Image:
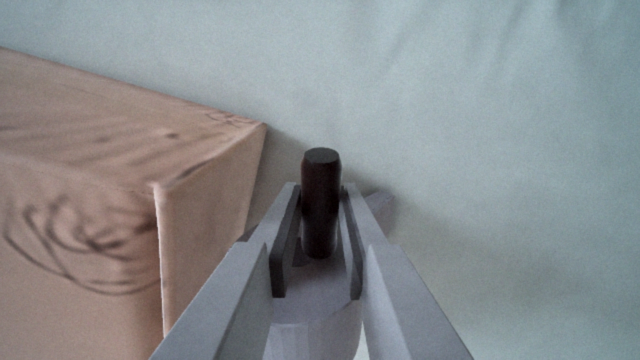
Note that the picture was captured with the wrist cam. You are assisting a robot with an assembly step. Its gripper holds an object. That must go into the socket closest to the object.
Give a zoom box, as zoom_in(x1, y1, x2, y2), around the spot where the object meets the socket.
zoom_in(200, 160, 400, 360)
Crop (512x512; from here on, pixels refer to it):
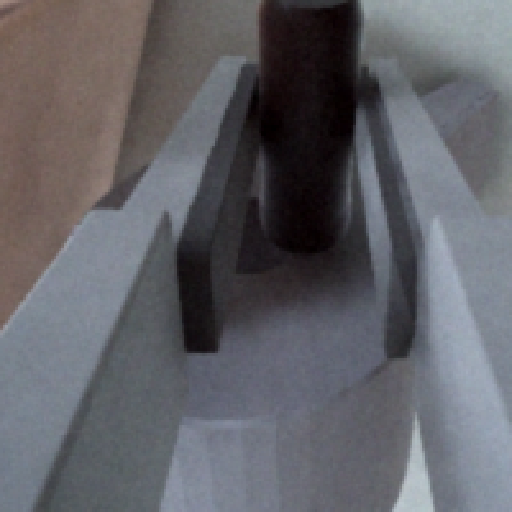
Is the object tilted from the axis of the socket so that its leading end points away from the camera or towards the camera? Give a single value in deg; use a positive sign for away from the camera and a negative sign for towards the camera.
11
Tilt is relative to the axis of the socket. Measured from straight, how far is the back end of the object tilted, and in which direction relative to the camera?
11°, toward the camera
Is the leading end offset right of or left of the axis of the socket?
Right
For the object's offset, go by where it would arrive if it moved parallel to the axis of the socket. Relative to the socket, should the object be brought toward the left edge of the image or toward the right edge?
It should be brought toward the left edge.
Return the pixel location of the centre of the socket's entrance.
(250, 232)
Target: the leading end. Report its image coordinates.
(304, 215)
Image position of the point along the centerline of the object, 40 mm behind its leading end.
(310, 31)
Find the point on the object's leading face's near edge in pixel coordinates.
(307, 255)
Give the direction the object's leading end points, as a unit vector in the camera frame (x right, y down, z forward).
[-0.02, 0.83, 0.56]
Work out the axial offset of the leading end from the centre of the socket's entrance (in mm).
3.9 mm
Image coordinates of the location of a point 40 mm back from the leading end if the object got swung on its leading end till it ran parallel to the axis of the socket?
(306, 8)
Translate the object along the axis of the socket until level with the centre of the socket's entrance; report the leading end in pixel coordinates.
(304, 232)
